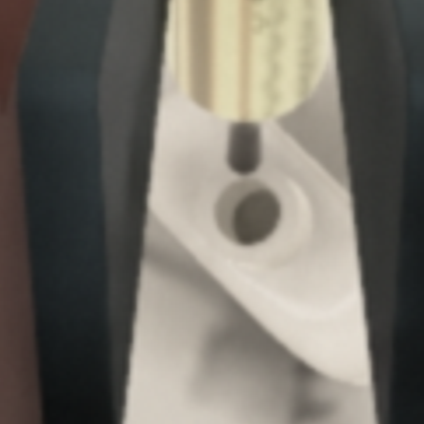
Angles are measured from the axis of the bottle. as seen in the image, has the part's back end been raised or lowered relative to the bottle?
it's been raised.
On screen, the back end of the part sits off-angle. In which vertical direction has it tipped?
Up
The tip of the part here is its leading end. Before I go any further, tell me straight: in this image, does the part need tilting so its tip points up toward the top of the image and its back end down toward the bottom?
Yes
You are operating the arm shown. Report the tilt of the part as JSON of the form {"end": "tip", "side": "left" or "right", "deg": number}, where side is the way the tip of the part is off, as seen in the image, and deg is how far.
{"end": "tip", "side": "left", "deg": 10.6}
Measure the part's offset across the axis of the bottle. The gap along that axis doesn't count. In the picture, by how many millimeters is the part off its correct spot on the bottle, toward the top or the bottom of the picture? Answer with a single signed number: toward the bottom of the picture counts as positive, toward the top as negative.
-6 mm
